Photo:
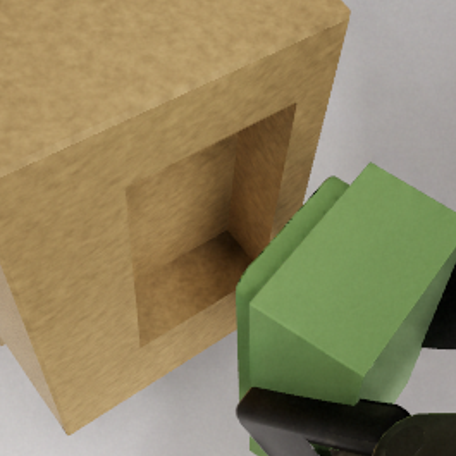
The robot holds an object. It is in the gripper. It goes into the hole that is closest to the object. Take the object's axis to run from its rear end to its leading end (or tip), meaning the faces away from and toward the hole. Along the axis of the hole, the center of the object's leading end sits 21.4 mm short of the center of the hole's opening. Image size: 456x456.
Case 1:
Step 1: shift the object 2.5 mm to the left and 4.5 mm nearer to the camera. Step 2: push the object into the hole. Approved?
No. That move goes the wrong way. Tilt the object's rear end 18° to the left, pivoting on its leading end. Move the object 2.5 mm to the left and 4.5 mm further from the camera. Then slide it straight in.
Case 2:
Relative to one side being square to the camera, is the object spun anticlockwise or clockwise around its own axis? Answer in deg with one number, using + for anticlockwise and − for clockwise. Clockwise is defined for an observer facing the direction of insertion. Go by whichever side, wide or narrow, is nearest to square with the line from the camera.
-24
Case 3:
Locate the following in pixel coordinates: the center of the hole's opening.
(209, 240)
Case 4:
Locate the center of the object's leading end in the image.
(281, 309)
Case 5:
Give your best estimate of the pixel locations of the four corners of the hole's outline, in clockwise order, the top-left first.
(125, 187), (297, 101), (262, 273), (140, 348)
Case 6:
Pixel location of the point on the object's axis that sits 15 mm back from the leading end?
(349, 353)
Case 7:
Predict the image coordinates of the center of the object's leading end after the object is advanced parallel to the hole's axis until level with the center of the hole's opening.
(213, 225)
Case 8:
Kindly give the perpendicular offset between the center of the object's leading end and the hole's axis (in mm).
5.1
